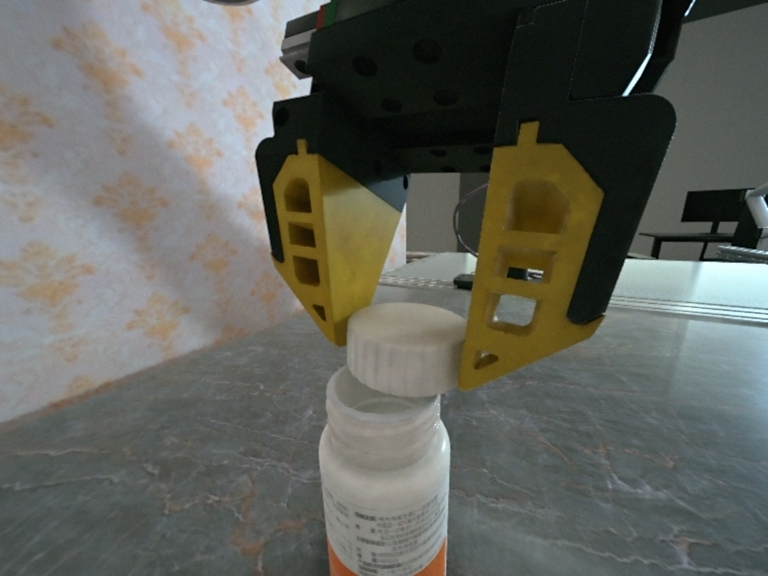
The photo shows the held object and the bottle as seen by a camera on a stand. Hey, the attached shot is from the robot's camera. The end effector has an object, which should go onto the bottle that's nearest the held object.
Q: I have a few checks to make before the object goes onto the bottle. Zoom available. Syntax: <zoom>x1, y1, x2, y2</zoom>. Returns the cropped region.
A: <zoom>290, 260, 580, 550</zoom>
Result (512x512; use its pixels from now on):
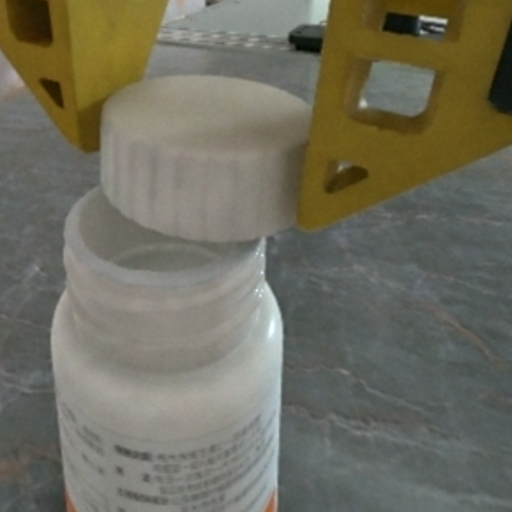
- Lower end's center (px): [205, 175]
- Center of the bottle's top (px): [163, 213]
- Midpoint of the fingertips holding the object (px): [192, 181]
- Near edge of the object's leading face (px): [211, 242]
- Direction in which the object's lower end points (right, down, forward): [-0.03, 0.97, 0.26]
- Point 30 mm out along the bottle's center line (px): [159, 55]
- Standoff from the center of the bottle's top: 2.7 mm

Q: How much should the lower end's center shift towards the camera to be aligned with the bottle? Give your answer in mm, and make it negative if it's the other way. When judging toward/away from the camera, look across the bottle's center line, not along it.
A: 9.3

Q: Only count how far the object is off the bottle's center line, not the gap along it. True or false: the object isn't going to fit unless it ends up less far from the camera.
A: True

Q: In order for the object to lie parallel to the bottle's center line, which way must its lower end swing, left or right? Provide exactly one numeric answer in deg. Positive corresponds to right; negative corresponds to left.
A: 2.9

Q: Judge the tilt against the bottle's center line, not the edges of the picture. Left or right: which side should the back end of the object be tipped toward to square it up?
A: Left

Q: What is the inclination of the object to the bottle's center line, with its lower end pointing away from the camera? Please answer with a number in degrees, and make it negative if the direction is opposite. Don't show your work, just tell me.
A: 1.0

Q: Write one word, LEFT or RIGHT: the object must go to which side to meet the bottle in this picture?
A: LEFT

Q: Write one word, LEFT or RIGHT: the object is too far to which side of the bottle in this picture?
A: RIGHT
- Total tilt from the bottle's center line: 3.0 degrees
